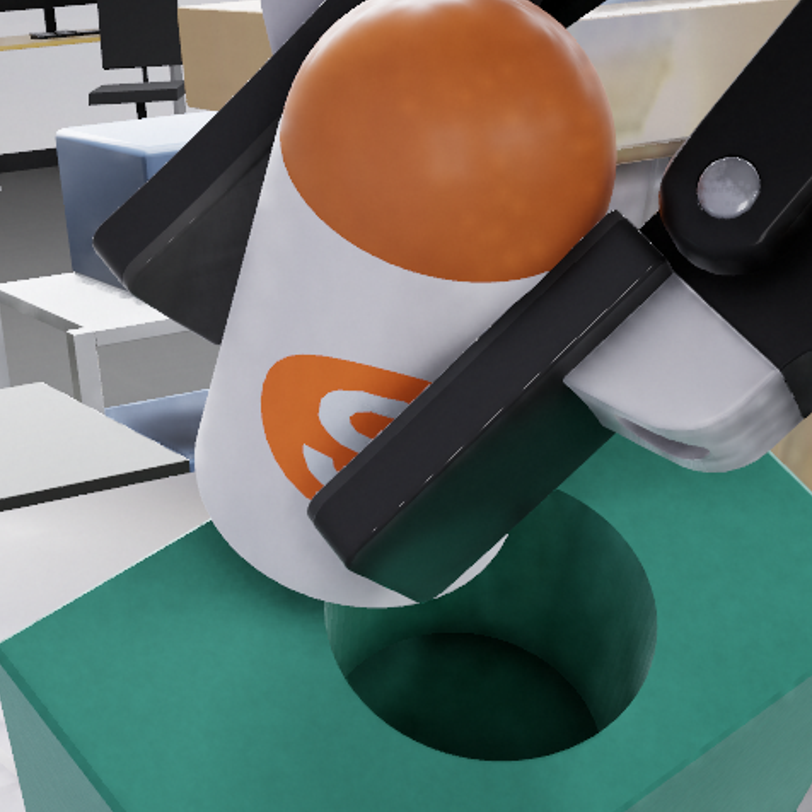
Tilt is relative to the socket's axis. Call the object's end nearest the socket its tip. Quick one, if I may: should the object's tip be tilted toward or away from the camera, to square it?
Away
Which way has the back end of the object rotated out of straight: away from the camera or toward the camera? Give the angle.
Away from the camera, 5°
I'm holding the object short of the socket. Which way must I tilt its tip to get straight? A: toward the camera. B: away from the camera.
B
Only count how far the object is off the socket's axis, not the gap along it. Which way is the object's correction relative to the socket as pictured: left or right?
Right
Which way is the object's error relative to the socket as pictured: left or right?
Left
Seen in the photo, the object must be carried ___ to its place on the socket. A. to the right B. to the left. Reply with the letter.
A
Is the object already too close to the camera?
No
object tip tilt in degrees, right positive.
-7
